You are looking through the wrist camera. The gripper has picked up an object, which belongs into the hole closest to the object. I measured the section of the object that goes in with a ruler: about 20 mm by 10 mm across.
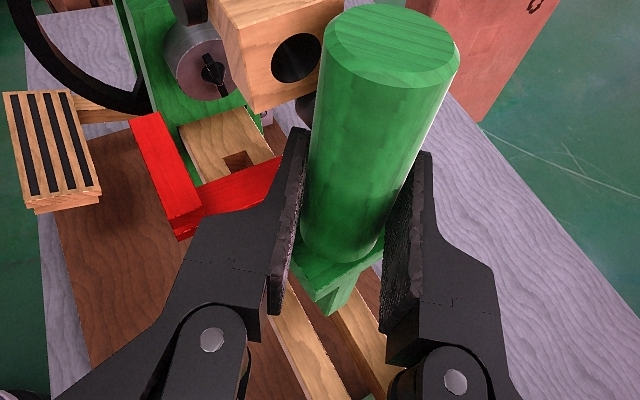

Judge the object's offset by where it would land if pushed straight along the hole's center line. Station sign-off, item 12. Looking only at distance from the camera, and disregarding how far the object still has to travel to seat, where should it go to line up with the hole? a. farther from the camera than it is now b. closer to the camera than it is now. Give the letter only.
b
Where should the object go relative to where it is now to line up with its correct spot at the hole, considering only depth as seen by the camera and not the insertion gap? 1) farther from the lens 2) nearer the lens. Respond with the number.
2
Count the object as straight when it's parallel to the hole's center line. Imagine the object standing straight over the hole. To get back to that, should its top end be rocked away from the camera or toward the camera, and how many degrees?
Toward the camera, 4.1 degrees.
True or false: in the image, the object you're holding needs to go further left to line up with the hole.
True
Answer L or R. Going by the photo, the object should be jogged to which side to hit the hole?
L
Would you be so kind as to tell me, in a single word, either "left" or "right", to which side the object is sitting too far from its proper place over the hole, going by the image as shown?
right
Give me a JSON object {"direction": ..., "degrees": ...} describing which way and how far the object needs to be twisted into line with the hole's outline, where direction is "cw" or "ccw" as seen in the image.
{"direction": "cw", "degrees": 5.9}
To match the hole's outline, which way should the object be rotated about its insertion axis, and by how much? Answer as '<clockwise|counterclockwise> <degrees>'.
clockwise 5.9
